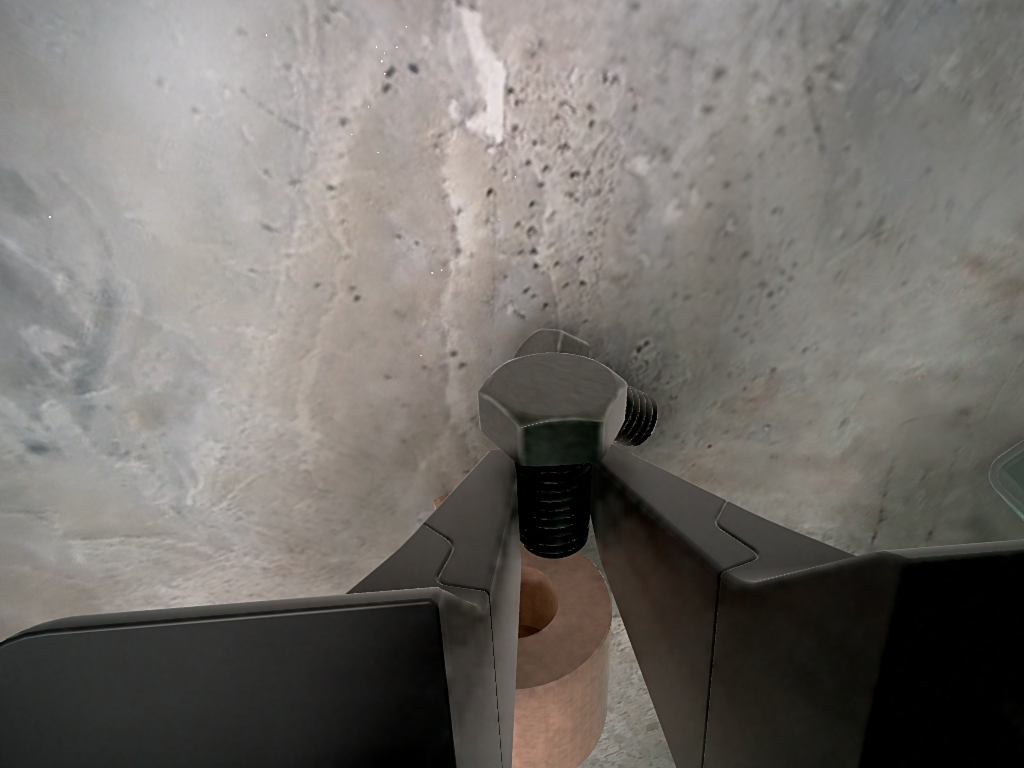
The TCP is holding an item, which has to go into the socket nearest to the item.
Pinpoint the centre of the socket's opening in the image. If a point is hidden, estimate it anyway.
[513, 599]
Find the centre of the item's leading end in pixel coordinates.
[553, 535]
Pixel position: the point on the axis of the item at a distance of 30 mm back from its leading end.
[554, 401]
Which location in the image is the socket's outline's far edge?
[513, 565]
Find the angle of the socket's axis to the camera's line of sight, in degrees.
41°
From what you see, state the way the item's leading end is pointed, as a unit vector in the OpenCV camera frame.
[0.03, 0.86, 0.50]
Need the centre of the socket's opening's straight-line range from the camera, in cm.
13.5 cm
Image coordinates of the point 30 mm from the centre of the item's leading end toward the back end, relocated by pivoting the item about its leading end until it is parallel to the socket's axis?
[551, 400]
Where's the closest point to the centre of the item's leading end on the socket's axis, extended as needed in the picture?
[508, 522]
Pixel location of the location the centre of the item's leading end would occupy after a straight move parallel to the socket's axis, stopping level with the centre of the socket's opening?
[554, 613]
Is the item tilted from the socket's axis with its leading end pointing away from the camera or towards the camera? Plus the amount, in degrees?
Away, 1°
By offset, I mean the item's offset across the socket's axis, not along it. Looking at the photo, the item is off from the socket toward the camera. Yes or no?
Yes
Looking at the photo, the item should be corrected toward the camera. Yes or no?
No
